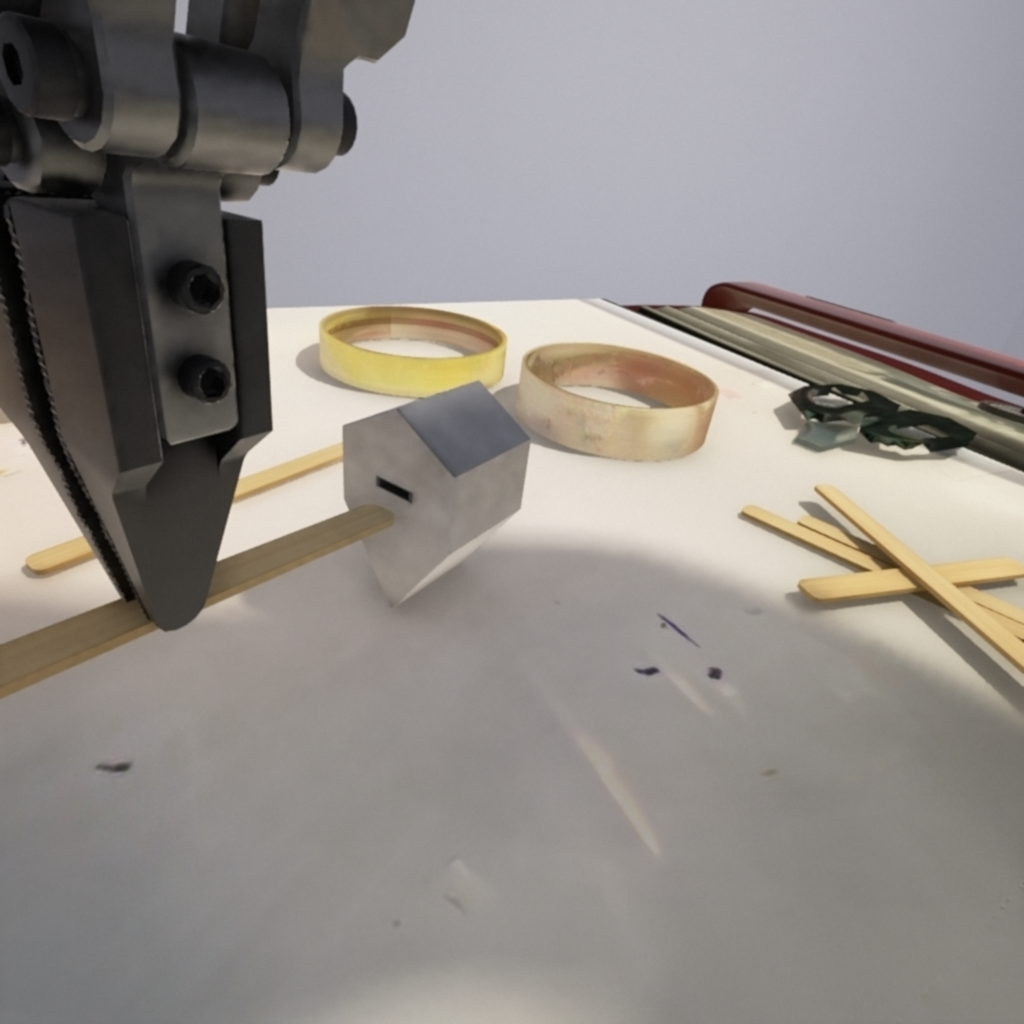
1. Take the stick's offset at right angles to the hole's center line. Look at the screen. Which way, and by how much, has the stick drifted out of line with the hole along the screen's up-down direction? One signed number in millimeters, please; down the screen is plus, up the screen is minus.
+3.7 mm

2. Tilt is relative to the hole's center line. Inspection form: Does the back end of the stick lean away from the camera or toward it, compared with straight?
The back end leans 4.0° toward the camera.

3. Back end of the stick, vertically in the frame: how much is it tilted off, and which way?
3.4°, up

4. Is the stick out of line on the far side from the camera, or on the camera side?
On the camera side, 3.3 mm.

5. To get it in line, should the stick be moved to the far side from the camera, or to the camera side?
To the far side from the camera, 3.3 mm.

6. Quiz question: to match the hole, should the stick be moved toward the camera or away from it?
Away from it
